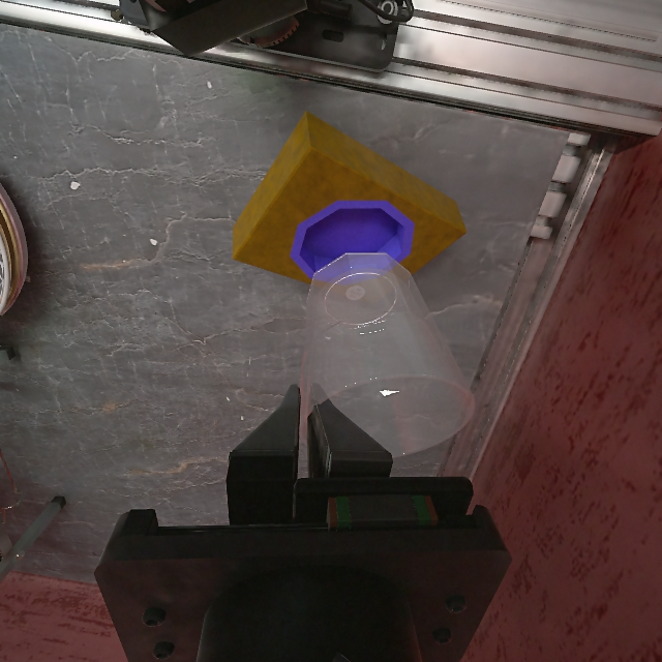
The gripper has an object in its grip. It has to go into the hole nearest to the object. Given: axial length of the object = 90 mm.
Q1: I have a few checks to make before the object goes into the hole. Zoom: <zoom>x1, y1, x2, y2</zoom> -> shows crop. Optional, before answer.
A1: <zoom>180, 80, 590, 490</zoom>
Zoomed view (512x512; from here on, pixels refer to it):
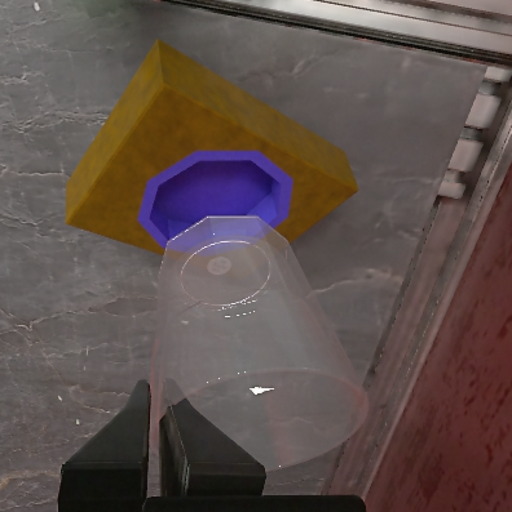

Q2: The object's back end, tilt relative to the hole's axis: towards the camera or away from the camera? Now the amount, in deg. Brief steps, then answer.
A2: If it were straight, the object would be seen about 56° from end-on
It's seen about 45° from end-on
Its back end leans 56 - 45 = 11° towards the camera, so its leading end points away from the camera
So: Towards, 11°

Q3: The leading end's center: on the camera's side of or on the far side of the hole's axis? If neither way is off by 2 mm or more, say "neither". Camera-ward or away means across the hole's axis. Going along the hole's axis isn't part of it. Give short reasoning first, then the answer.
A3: Leading end at (223,264), hole at (215,209)
Gap along the axis ≈ 39.4 mm
Pushed straight in, it lands at (213,204)
Its miss has a component of 5.3 px towards the camera
Scale that way ≈ 1.25 px/mm
Offset = 5.3 / 1.25 = 4.2 mm
So: Camera's side
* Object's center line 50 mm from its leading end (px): (240,345)
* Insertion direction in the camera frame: [-0.10, -0.87, 0.49]
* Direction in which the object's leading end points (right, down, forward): [-0.10, -0.76, 0.65]
